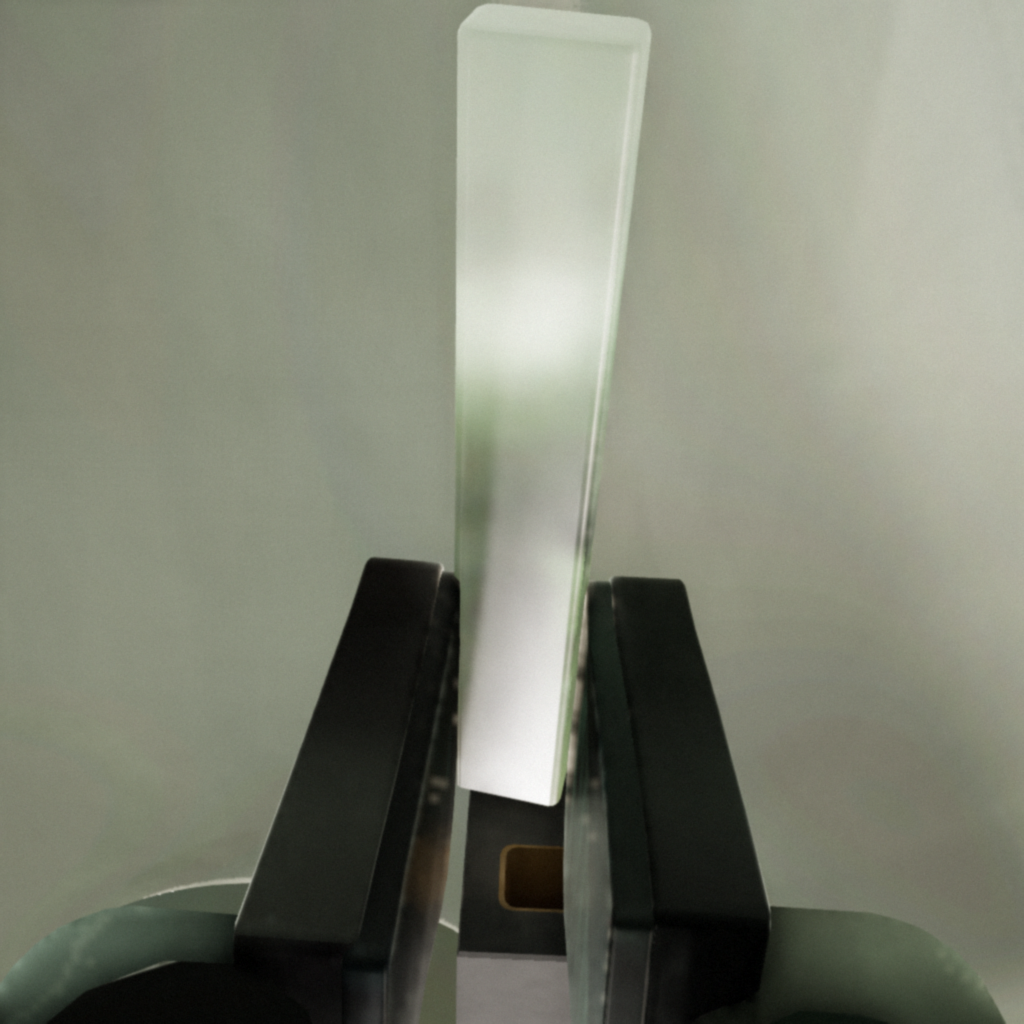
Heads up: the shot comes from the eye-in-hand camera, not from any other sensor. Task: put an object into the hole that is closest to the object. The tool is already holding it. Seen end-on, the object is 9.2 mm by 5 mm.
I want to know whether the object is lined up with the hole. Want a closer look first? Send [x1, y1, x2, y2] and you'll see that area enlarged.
[230, 400, 850, 1020]
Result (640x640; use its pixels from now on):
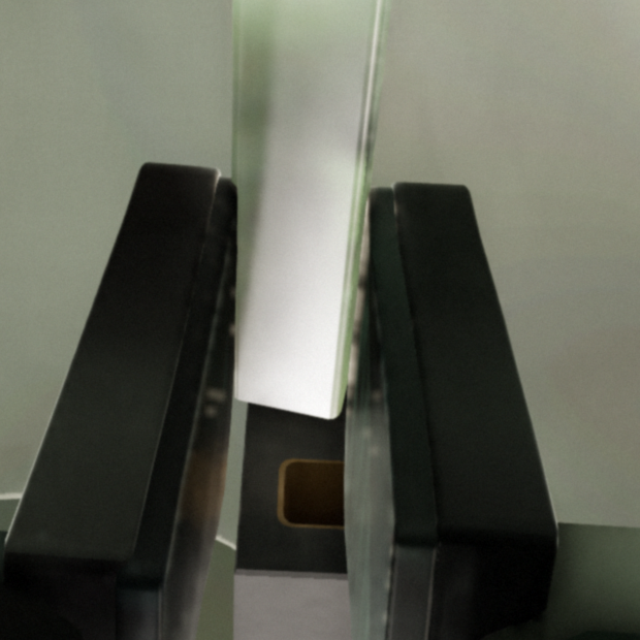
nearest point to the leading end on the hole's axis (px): (354, 393)
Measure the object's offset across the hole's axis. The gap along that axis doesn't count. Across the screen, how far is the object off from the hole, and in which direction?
5.4 mm to the left
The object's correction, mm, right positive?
5.4 mm
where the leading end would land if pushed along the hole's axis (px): (284, 489)
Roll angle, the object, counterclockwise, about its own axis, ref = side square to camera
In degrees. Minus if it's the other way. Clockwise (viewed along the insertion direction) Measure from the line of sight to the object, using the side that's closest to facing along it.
-9.9
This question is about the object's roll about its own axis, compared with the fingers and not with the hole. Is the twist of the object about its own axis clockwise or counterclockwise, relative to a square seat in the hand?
clockwise
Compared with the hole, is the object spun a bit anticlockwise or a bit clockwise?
clockwise
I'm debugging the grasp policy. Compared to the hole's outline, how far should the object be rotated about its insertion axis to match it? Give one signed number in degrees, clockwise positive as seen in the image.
-10.9°
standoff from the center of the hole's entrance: 12.9 mm
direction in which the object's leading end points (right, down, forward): [-0.04, 0.77, 0.63]
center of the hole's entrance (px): (344, 494)
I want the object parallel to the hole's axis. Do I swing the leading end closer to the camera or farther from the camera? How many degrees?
closer, 5.8 degrees
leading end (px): (289, 388)
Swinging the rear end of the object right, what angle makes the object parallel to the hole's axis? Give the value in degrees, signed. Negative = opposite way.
-0.7
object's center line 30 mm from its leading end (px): (306, 103)
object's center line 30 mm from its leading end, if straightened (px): (304, 77)
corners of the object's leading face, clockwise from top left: (242, 353), (349, 375), (338, 424), (227, 401)
